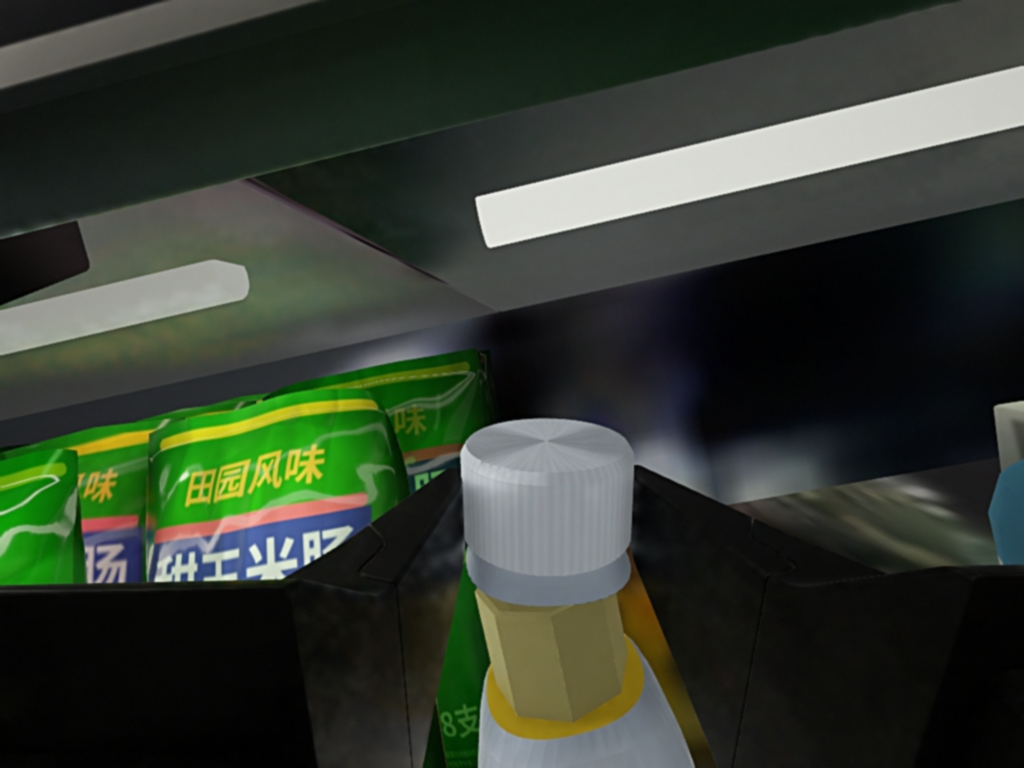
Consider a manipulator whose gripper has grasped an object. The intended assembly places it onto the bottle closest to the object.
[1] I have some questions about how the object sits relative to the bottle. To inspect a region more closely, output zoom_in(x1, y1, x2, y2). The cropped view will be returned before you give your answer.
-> zoom_in(380, 380, 680, 680)
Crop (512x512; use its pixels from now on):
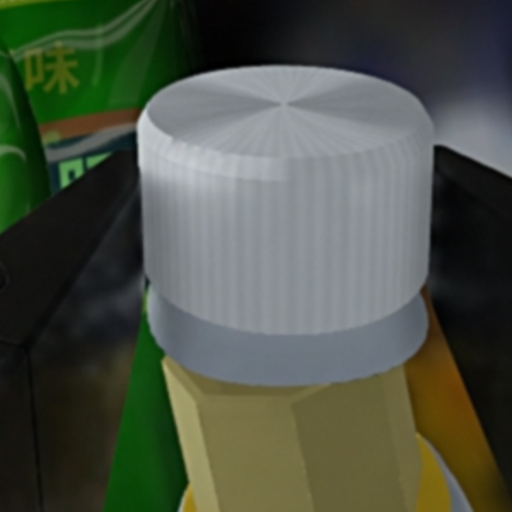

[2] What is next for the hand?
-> Swing the object's rear end 11° to the left and 7° further from the camera, pivoting on its lower end. Shift the object 2 mm to the left. Then guide it straight on.
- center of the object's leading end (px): [283, 294]
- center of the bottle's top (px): [277, 334]
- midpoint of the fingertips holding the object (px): [266, 184]
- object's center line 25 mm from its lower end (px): [283, 114]
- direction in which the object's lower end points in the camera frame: [0.01, 0.98, 0.21]
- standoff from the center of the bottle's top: 6 mm
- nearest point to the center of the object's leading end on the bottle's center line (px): [269, 295]
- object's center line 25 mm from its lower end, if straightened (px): [245, 112]
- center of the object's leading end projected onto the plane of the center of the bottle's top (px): [292, 333]
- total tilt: 13°
